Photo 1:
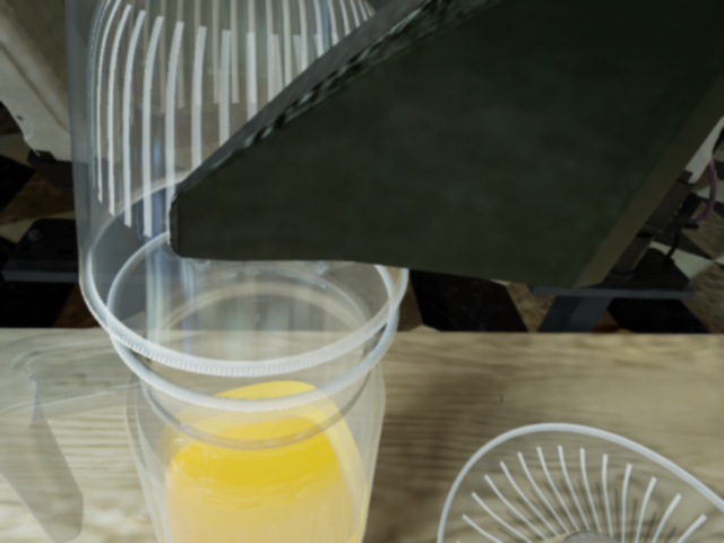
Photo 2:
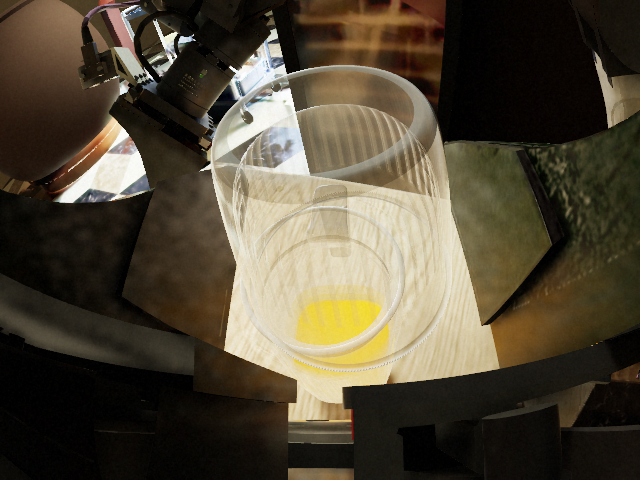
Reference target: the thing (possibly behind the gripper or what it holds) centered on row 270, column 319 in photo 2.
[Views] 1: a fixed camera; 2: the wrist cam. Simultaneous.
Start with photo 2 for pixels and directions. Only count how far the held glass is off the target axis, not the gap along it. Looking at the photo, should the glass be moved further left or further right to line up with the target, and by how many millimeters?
Further left, 12 mm
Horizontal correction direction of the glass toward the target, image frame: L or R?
L
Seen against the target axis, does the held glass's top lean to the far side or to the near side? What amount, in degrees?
1° to the far side
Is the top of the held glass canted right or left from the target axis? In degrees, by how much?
1° left
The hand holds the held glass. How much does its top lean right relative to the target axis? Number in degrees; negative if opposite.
-1
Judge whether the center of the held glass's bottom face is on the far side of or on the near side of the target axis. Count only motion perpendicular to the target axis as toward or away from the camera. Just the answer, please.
Near side
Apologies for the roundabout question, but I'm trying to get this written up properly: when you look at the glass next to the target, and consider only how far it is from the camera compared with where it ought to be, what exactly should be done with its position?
Move it farther from the camera
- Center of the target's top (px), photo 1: [262, 286]
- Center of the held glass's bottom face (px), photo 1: [256, 249]
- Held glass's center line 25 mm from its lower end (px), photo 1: [254, 172]
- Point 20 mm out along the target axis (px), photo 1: [262, 225]
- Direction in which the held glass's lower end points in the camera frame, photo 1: [-0.13, 0.74, 0.66]
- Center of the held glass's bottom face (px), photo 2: [348, 270]
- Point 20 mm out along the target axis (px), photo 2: [312, 246]
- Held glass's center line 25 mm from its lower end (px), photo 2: [342, 236]
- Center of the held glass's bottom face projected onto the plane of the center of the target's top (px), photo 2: [349, 272]
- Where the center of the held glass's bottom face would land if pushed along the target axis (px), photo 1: [256, 256]
